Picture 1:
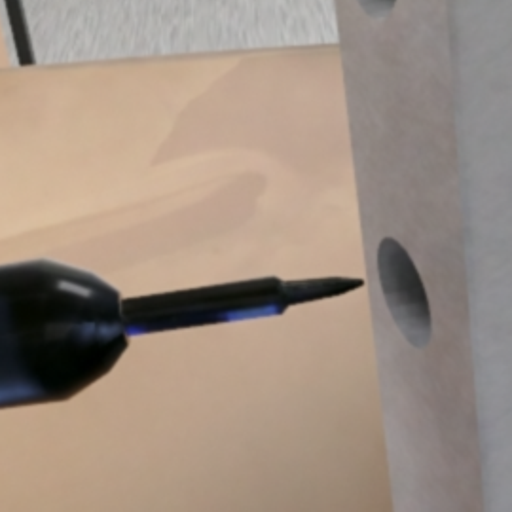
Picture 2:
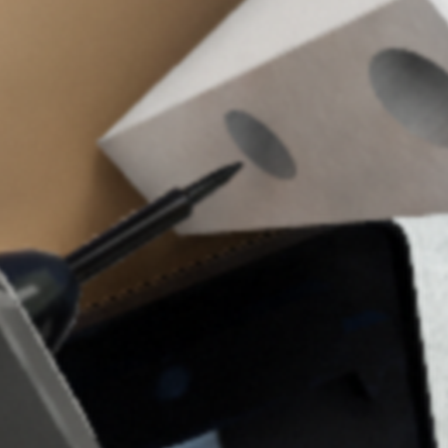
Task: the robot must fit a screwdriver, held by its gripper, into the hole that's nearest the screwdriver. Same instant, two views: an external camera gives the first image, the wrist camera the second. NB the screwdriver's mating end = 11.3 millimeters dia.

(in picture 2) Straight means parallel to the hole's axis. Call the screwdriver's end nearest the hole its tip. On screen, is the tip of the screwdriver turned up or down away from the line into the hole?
down
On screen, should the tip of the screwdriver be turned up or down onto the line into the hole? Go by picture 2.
up
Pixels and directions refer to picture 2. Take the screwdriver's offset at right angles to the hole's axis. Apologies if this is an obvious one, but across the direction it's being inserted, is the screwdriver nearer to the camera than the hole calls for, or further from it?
nearer
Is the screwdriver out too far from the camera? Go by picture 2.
No
